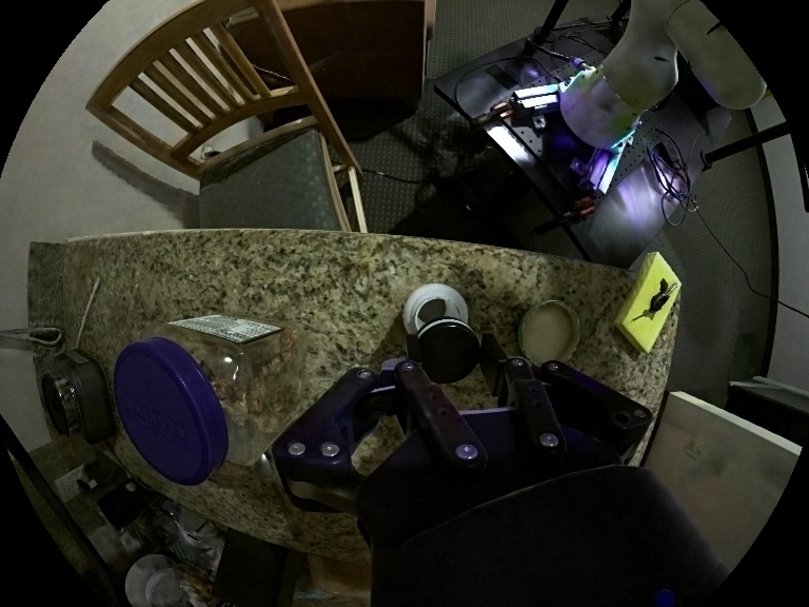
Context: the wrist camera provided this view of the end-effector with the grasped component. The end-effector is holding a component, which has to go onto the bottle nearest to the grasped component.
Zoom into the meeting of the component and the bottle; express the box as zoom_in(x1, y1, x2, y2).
zoom_in(360, 250, 530, 420)
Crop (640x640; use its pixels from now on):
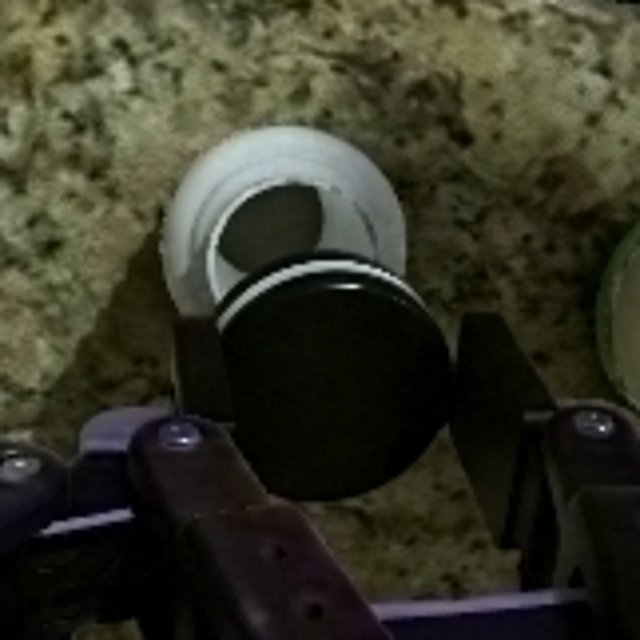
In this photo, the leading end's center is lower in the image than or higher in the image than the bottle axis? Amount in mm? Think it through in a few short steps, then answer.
Leading end at [316, 361], bottle at [294, 262]
Gap along the axis ≈ 19.4 mm
Pushed straight on, it lands at [305, 339]
Its miss has a component of 77.0 px toward the bottom of the picture
Scale that way ≈ 5.37 px/mm
Offset = 77.0 / 5.37 = 14.3 mm
=> 14.3 mm lower
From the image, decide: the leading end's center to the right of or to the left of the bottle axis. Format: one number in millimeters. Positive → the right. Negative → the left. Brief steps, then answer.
Leading end at [316, 361], bottle at [294, 262]
Gap along the axis ≈ 19.4 mm
Pushed straight on, it lands at [305, 339]
Its miss has a component of 12.8 px to the right
Scale that way ≈ 5.44 px/mm
Offset = 12.8 / 5.44 = 2.4 mm
=> 2.4
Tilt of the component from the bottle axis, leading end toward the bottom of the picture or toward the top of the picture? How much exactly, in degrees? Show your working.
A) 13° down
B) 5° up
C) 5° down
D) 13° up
Leading end at [316, 361]
10 mm back along its center line: [327, 388]
If it were straight, that would be at [322, 374]
The difference has a component of 13.9 px toward the bottom of the picture
At about 6.11 px/mm, that's 13.9 / 6.11 = 2.3 mm
Its tail end leans asin(2.3 / 10) = 13° that way, so its leading end points toward the top of the picture
=> D
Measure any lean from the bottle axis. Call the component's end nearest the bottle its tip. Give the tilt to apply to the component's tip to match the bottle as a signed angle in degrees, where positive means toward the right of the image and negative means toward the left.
+5°
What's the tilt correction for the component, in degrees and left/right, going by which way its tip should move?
5° right
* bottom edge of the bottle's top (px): [293, 348]
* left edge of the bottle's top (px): [206, 262]
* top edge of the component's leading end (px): [323, 248]
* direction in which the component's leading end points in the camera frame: [-0.06, -0.29, 0.96]
